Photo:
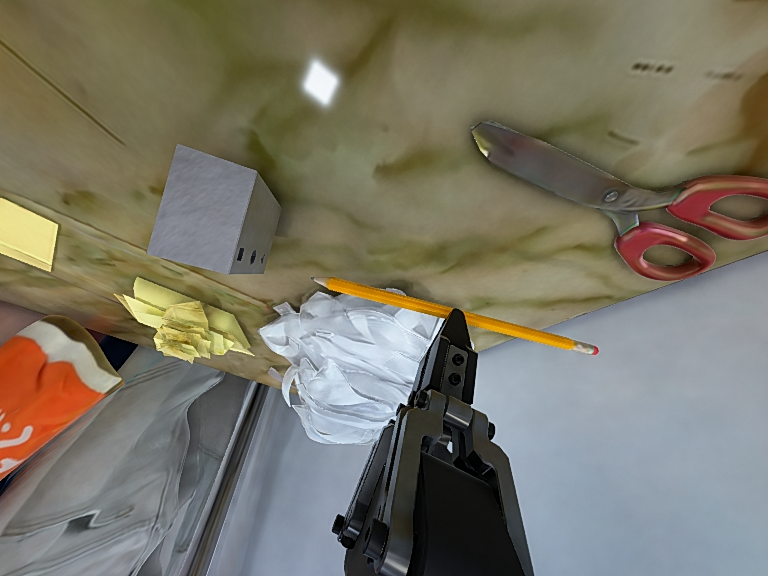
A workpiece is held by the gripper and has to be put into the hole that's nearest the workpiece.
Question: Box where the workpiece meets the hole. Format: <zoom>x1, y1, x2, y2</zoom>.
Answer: <zoom>220, 190, 410, 380</zoom>
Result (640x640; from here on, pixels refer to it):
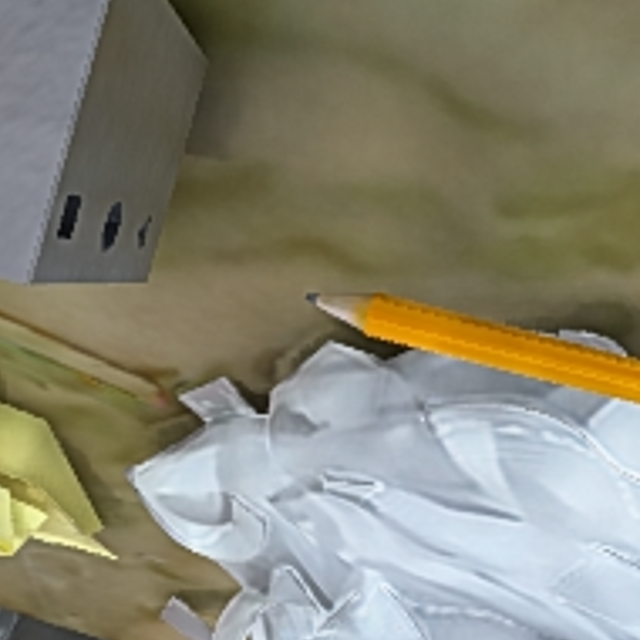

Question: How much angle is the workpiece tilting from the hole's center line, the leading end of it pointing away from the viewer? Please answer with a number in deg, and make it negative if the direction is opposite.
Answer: 7.5

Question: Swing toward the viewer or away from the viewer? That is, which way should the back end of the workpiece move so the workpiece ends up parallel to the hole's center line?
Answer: Away

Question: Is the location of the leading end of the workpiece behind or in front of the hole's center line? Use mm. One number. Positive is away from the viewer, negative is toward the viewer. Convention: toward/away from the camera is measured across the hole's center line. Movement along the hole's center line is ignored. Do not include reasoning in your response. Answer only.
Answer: -0.4
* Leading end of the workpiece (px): [306, 296]
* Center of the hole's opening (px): [112, 226]
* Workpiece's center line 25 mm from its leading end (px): [447, 332]
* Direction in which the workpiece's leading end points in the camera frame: [-0.96, -0.25, -0.10]
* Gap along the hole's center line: 32.8 mm
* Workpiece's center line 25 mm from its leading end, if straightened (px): [445, 333]
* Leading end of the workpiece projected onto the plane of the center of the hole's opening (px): [106, 243]
